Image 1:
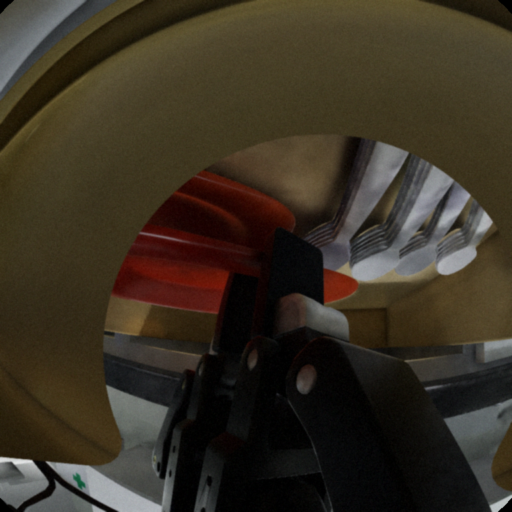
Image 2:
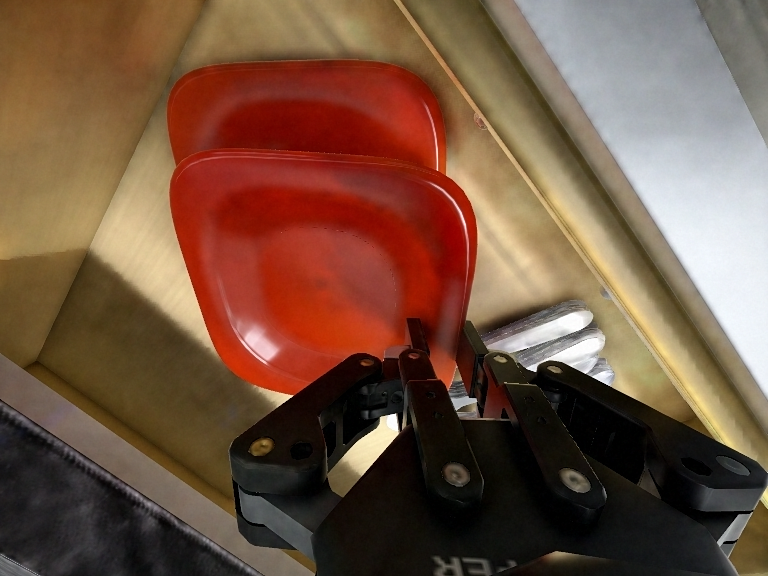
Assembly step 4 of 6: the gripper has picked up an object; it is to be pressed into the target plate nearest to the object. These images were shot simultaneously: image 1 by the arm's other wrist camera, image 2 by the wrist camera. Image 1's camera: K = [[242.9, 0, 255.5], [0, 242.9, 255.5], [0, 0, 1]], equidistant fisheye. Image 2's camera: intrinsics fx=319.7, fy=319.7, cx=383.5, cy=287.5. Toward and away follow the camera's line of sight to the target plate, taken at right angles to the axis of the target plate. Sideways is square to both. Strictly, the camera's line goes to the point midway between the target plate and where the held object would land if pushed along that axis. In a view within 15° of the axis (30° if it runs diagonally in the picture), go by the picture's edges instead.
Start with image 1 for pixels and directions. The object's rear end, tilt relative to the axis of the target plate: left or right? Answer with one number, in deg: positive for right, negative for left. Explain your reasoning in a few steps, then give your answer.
Leading end at (195, 271)
10 mm back along its center line: (193, 287)
If it were straight, that would be at (193, 287)
The difference has a component of 0.4 px right
At about 1.67 px/mm, that's 0.4 / 1.67 = 0.2 mm
Its rear end leans asin(0.2 / 10) = 1° that way, so its leading end points left
So: 1

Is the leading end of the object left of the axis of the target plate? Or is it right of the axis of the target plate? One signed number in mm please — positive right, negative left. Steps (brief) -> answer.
Leading end at (195, 271), target plate at (149, 237)
Gap along the axis ≈ 21.9 mm
Pushed straight in, it lands at (200, 238)
Its miss has a component of 50.3 px right
Scale that way ≈ 1.5 px/mm
Offset = 50.3 / 1.5 = 33.5 mm
So: 33.5

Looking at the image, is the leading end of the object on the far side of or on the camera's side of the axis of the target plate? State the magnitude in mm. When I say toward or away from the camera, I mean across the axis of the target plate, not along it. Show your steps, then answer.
Image 1: leading end at (195, 271), target plate at (149, 237)
Image 2: leading end at (327, 293), target plate at (303, 225)
Let g be the gap along the axis, d the offset away from image 1's camera, and s the offset to the right in image 1
s ≈ 33.4 mm
In image 1 it looks 13.3 mm out along the axis: 0.93 g + 0.35 d - 0.04 s = 13.3
In image 2 it looks 12.4 mm out along the axis: 0.53 g + 0.75 d + 0.4 s = 12.4
Solving: g = 22.1 mm, d = -16.9 mm
So: Camera's side, 16.9 mm
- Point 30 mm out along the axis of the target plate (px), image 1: (140, 280)
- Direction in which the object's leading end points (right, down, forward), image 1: [0.04, -0.94, 0.35]
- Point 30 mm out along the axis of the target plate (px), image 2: (277, 243)
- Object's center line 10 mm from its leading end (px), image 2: (320, 303)
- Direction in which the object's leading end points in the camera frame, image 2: [0.20, -0.50, 0.84]
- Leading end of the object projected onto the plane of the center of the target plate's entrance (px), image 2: (340, 276)

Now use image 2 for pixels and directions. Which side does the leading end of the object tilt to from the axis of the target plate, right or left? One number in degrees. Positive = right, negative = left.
-1
